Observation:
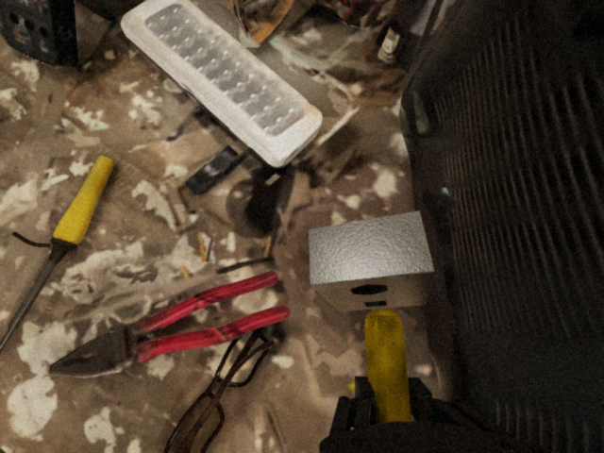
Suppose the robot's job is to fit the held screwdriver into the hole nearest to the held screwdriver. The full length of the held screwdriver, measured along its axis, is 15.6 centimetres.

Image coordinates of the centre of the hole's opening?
x=368, y=289
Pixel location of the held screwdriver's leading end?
x=382, y=309
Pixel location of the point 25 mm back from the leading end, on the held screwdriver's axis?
x=385, y=349
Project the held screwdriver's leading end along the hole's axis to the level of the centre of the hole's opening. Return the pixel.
x=379, y=289
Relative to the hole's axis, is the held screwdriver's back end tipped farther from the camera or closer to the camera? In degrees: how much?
10° farther
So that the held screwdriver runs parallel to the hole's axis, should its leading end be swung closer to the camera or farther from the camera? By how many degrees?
10° farther
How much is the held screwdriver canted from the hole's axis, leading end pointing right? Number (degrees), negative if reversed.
5
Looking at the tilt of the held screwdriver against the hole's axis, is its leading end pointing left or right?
Right
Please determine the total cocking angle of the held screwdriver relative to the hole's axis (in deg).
11
